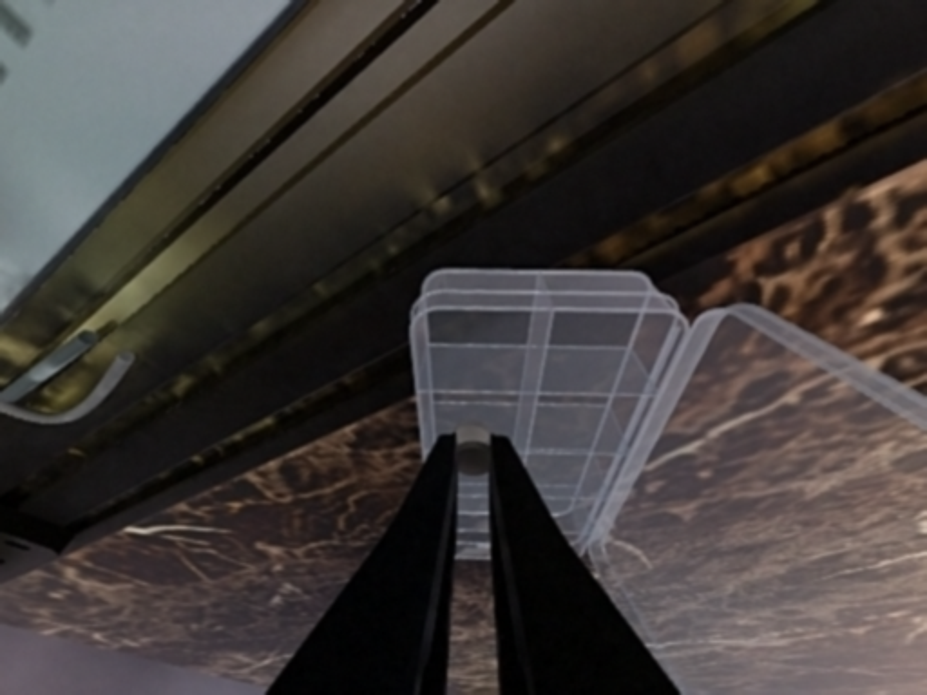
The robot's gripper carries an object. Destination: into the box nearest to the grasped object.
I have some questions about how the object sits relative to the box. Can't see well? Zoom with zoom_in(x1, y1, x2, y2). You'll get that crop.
zoom_in(330, 290, 580, 540)
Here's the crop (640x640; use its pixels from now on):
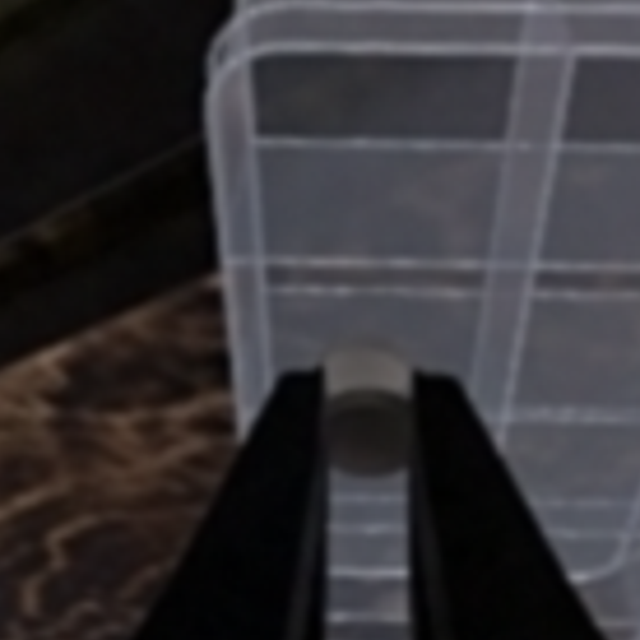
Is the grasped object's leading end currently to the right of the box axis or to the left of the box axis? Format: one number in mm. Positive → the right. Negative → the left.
-0.7
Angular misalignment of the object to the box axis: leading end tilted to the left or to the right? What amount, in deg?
Right, 0.6°
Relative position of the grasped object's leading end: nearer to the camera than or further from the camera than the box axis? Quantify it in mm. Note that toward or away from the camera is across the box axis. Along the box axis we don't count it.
Further, 8.4 mm
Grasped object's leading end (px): (368, 415)
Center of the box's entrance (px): (375, 344)
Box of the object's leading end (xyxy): [315, 378, 422, 450]
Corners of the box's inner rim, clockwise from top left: (228, 262), (527, 268), (501, 416), (243, 410)
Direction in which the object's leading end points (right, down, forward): [0.04, -0.55, 0.83]
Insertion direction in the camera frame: [0.02, -0.61, 0.79]
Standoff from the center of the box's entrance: 2.9 mm
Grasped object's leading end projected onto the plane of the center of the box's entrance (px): (368, 393)
